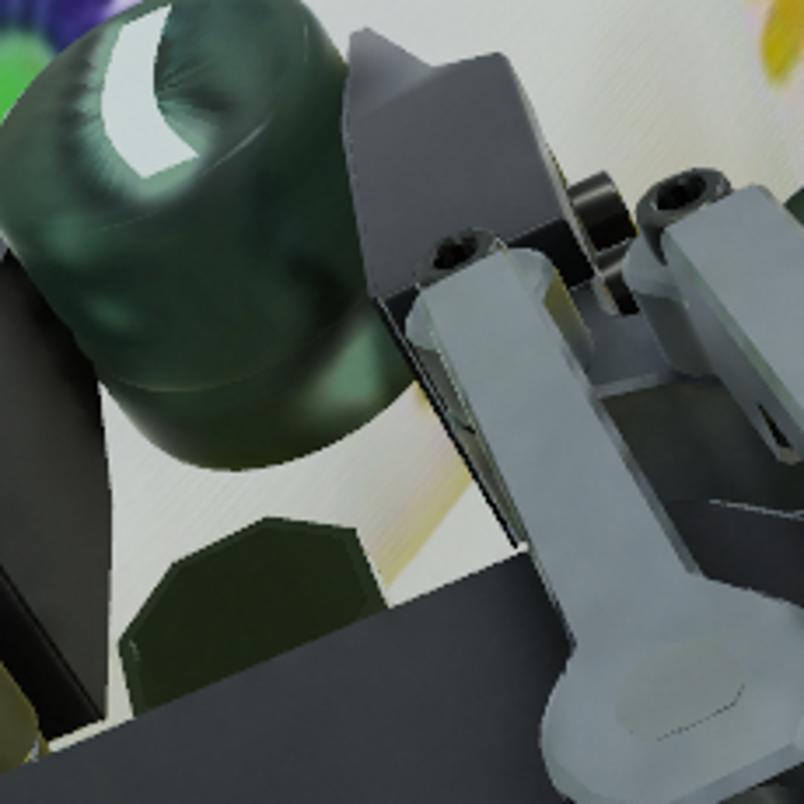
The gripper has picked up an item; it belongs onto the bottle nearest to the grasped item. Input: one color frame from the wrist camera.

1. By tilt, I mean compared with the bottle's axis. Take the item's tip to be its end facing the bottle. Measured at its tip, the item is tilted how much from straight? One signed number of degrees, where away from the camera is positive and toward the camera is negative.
+5°
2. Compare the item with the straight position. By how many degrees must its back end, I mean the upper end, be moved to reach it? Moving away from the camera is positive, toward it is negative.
+5°
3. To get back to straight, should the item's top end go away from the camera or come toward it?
Away
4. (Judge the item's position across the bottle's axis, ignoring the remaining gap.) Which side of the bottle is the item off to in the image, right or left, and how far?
Right, 16 mm
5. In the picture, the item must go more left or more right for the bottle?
More left
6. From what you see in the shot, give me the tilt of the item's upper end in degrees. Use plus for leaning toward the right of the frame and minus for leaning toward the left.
-5°
